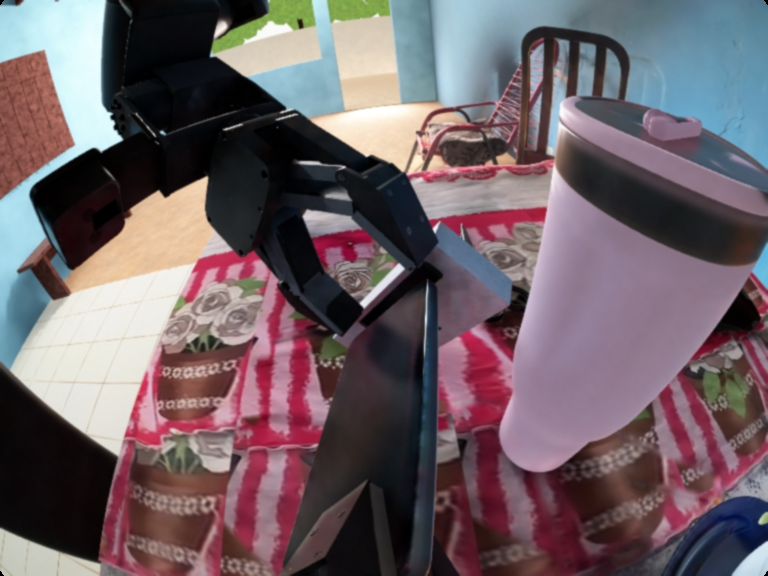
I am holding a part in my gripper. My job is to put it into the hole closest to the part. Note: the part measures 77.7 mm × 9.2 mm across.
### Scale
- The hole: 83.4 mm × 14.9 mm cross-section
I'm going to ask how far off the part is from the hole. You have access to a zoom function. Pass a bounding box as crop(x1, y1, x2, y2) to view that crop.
crop(220, 160, 590, 530)
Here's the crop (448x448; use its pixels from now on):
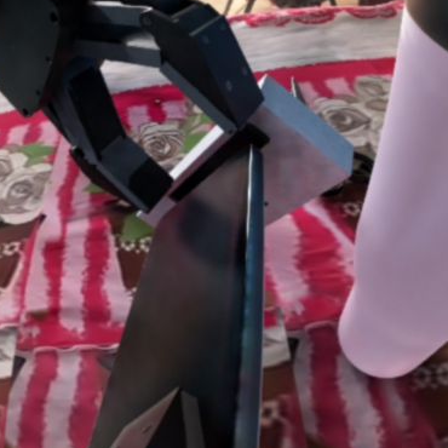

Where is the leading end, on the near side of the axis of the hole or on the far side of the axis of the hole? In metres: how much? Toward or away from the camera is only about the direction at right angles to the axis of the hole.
near side, 0.002 m

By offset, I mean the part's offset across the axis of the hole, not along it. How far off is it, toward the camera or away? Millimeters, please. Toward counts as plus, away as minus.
+2 mm

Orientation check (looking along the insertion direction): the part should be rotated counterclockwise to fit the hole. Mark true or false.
True

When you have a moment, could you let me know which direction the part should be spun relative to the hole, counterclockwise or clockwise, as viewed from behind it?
Counterclockwise

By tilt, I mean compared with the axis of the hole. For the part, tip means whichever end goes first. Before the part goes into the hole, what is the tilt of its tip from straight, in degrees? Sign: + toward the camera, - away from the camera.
-17°

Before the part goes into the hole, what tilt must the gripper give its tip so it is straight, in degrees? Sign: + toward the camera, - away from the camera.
+17°
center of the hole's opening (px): [213, 172]
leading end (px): [206, 186]
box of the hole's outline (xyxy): [170, 125, 268, 207]
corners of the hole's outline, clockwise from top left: [170, 195], [245, 125], [268, 143], [189, 207]
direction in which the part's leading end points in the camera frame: [0.13, -0.51, 0.85]
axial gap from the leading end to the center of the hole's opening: 0.012 m
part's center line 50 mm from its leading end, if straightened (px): [171, 263]
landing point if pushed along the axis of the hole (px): [214, 170]
